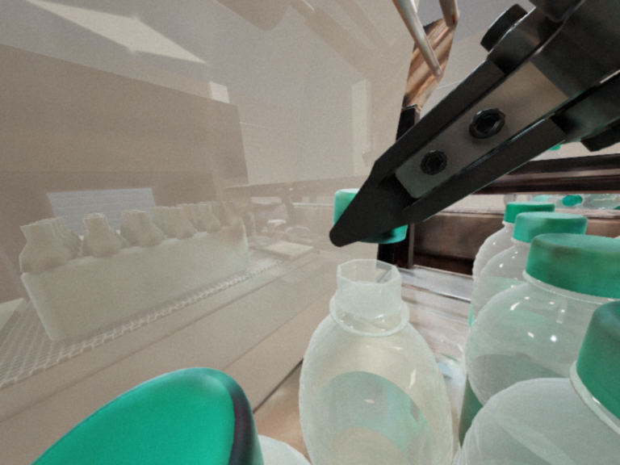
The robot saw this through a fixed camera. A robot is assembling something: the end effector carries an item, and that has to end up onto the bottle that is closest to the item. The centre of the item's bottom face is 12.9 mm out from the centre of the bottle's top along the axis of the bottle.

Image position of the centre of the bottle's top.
(366, 270)
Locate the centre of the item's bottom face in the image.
(367, 231)
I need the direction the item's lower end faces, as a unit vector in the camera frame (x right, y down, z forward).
[-0.02, 0.95, 0.30]
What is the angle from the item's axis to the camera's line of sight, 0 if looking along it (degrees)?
74
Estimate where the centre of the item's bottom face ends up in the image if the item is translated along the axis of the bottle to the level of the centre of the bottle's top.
(367, 259)
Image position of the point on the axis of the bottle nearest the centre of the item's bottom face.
(366, 239)
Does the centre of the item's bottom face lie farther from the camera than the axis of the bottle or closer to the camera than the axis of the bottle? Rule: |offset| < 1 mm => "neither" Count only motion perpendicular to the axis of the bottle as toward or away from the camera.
Farther
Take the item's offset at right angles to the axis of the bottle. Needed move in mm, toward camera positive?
12.2 mm
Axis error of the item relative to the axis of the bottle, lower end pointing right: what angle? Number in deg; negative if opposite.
-7
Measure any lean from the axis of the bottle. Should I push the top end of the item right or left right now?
Left
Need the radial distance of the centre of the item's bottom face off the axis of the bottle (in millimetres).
12.2
